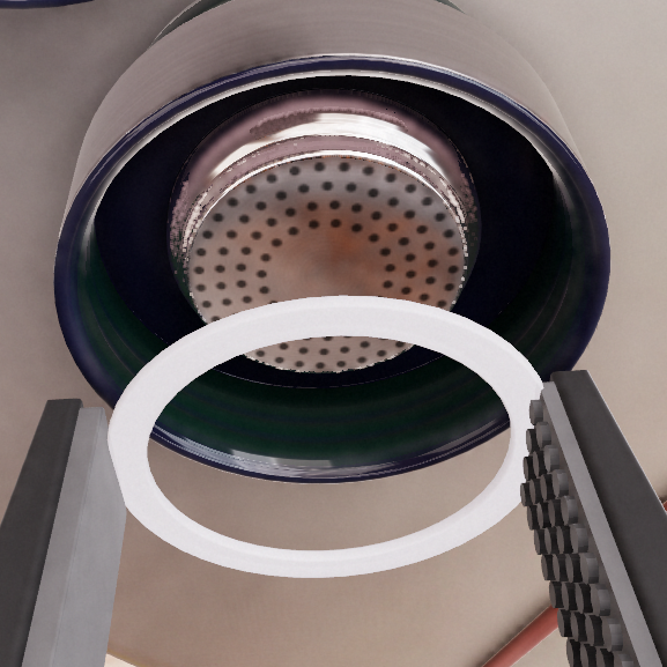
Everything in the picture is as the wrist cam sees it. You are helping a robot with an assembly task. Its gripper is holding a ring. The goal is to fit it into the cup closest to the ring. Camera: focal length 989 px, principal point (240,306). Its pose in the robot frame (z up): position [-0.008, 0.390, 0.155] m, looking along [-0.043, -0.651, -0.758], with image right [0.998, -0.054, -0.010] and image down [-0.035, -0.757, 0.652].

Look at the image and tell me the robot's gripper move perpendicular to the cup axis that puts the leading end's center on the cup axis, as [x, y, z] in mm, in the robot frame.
[0.3, 20.9, 0.0]

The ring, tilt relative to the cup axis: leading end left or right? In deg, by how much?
1 degree left

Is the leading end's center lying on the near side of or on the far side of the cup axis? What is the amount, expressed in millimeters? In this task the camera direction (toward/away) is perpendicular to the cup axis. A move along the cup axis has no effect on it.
20.8 mm to the far side

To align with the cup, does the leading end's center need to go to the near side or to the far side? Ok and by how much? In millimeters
20.8 mm to the near side

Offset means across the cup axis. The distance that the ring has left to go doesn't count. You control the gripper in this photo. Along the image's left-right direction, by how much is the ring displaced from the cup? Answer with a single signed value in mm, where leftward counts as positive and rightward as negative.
+1.6 mm

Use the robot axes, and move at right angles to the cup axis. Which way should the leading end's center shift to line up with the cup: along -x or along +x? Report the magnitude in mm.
0.3 mm +x

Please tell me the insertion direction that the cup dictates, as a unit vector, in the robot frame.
[0.00, 0.00, -1.00]

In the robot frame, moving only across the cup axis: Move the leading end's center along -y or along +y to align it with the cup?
+y

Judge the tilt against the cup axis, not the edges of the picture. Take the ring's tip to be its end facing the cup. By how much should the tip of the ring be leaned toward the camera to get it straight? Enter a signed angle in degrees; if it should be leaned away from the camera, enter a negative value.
-4°
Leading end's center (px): (327,451)
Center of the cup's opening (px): (328,310)
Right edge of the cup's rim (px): (596,288)
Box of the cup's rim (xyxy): [68, 75, 597, 477]
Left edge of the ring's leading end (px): (111,469)
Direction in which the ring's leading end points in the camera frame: [-0.02, -0.70, 0.71]
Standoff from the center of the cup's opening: 4.9 mm
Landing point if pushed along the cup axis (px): (325,424)
